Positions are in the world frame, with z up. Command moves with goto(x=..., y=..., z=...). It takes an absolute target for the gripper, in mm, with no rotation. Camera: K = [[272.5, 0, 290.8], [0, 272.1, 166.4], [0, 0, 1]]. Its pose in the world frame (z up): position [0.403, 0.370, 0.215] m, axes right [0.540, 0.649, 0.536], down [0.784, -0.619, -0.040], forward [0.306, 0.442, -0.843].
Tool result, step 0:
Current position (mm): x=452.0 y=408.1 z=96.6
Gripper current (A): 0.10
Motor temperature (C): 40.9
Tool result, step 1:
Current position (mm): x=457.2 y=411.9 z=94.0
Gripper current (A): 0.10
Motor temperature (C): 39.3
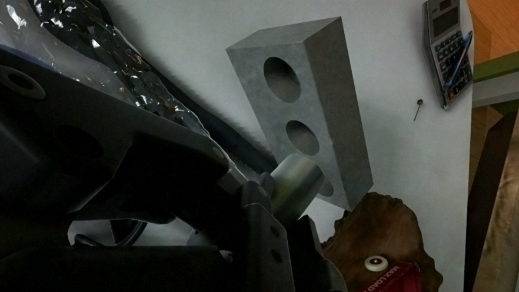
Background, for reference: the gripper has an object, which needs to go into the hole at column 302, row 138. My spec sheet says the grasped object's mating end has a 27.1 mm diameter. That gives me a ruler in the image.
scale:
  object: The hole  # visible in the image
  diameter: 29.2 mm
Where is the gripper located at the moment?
x=457.2 y=411.9 z=94.0
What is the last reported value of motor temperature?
39.3 C
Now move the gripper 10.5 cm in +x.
goto(x=562.2, y=411.9, z=94.0)
